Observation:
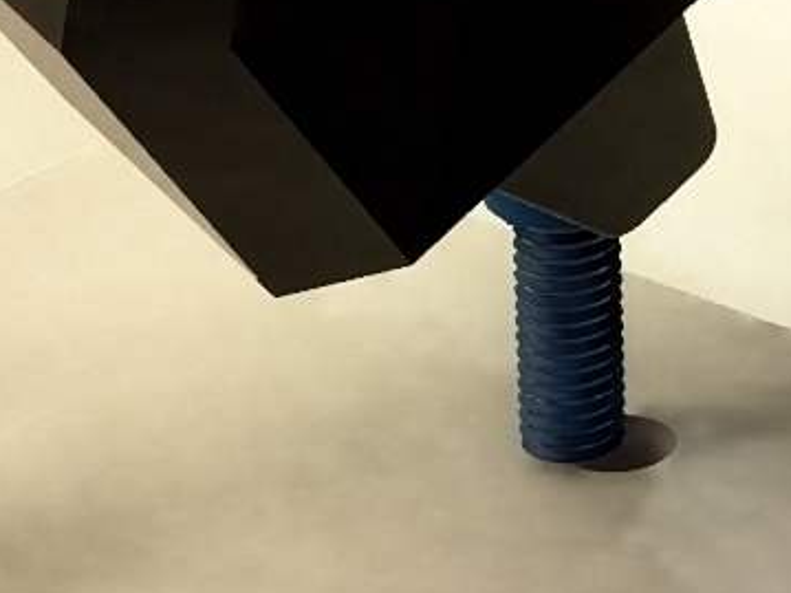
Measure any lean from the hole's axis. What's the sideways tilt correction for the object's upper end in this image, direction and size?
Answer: Left, 2°

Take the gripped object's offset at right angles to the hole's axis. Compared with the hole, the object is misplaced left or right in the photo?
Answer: Left

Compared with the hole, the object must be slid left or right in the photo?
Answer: Right

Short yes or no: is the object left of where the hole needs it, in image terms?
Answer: Yes
